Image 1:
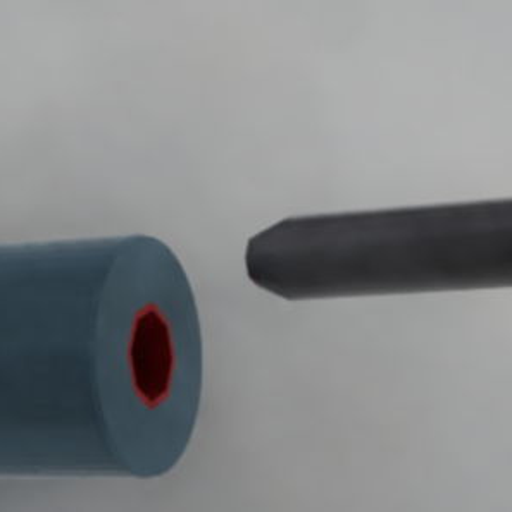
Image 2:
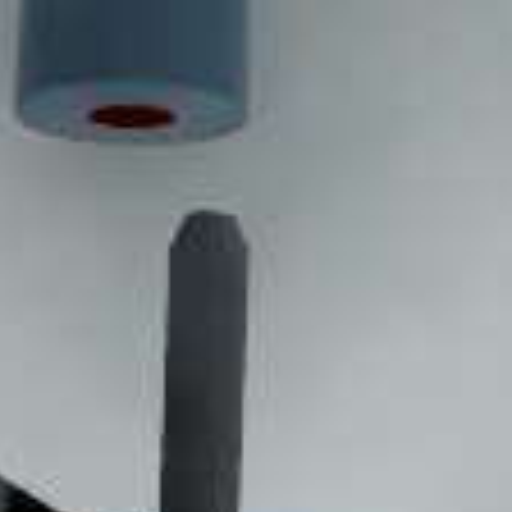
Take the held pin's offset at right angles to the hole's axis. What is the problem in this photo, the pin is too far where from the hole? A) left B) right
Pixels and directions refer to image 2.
B

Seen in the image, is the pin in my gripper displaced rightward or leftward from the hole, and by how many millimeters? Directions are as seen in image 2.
Rightward, 8.5 mm

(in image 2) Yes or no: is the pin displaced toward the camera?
Yes

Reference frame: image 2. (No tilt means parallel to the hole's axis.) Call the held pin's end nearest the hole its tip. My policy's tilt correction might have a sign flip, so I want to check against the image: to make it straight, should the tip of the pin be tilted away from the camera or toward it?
The tip should be tilted toward the camera.

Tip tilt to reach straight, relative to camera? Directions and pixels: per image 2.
3° toward the camera.
